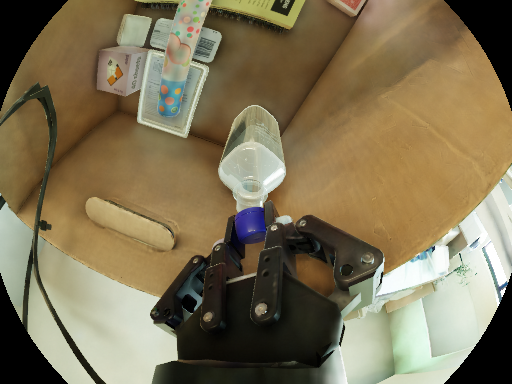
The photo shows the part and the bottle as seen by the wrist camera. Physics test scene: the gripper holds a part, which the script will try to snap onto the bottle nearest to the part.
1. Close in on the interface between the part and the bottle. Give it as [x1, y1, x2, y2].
[200, 160, 300, 260]
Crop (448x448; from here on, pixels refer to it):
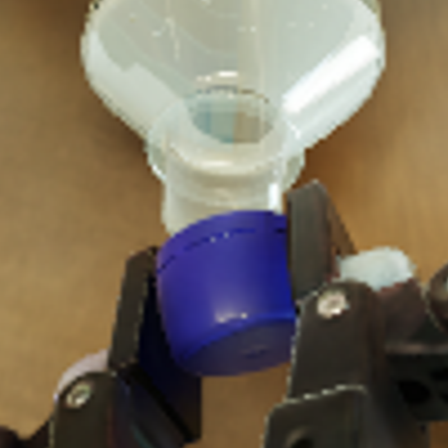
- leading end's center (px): (228, 246)
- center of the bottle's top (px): (221, 220)
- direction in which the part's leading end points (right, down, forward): [-0.23, -0.81, 0.53]
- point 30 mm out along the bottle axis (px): (212, 353)
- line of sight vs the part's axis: 64°
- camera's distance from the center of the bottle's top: 16.1 cm
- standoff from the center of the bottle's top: 6.2 mm
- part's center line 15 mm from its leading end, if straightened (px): (224, 311)
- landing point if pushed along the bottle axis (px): (229, 221)
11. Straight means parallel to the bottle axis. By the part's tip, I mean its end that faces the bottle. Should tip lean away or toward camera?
away
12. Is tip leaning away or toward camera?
toward
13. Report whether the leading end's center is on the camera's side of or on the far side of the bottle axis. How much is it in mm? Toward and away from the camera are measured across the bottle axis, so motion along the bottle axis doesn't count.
0.0 mm
